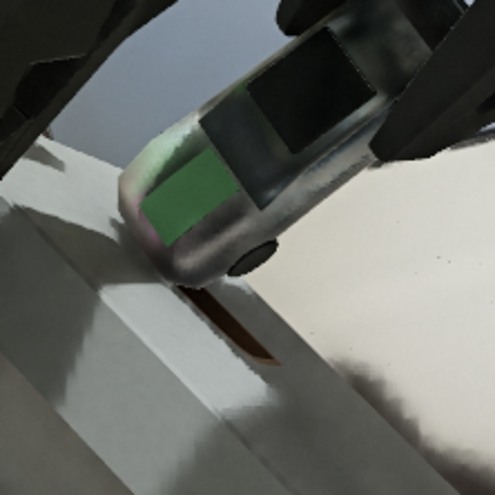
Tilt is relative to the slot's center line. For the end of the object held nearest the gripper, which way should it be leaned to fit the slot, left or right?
left

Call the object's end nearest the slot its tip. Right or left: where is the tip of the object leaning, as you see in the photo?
left

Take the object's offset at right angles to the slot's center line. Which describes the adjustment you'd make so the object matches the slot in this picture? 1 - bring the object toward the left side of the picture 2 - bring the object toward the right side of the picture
2

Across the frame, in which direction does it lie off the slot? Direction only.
left

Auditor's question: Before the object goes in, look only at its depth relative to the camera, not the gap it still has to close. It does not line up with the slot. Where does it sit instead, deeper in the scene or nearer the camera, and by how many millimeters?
Nearer the camera, 4 mm

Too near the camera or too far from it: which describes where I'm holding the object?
Too near the camera.

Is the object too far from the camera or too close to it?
Too close to the camera, by 4 mm.
